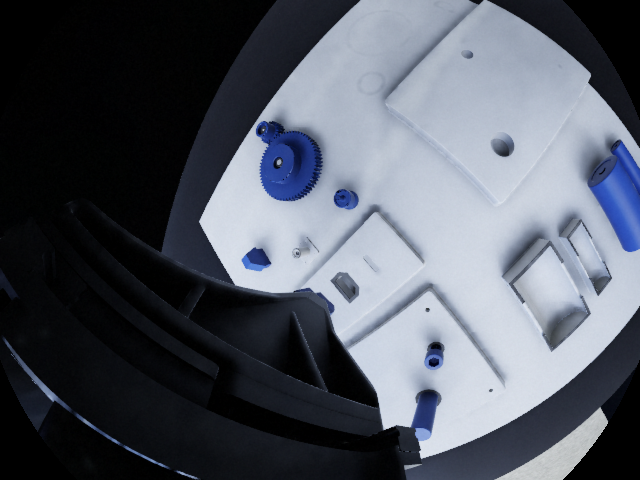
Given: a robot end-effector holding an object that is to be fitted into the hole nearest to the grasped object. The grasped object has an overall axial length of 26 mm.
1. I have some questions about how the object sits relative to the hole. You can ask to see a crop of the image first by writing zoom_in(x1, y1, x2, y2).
zoom_in(280, 270, 380, 370)
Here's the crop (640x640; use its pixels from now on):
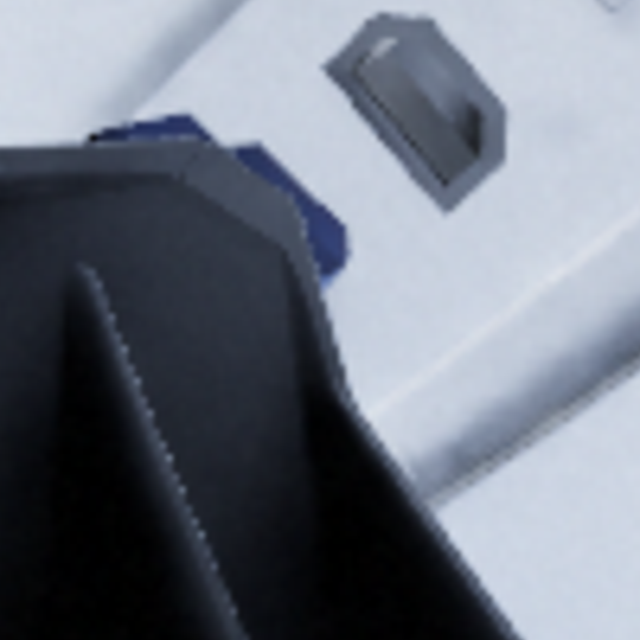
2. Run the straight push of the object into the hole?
Not yet. Tilt the object's rear end 8° toward the bottom of the picture, pivoting on its leading end. Shift the object 2.3 mm toward the top of the picture. Then guide it straight in.
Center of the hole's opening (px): (422, 104)
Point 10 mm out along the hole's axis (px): (387, 125)
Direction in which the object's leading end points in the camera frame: [0.47, 0.06, 0.88]
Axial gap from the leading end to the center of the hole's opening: 35.6 mm
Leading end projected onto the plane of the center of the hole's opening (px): (424, 122)
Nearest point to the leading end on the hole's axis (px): (277, 191)
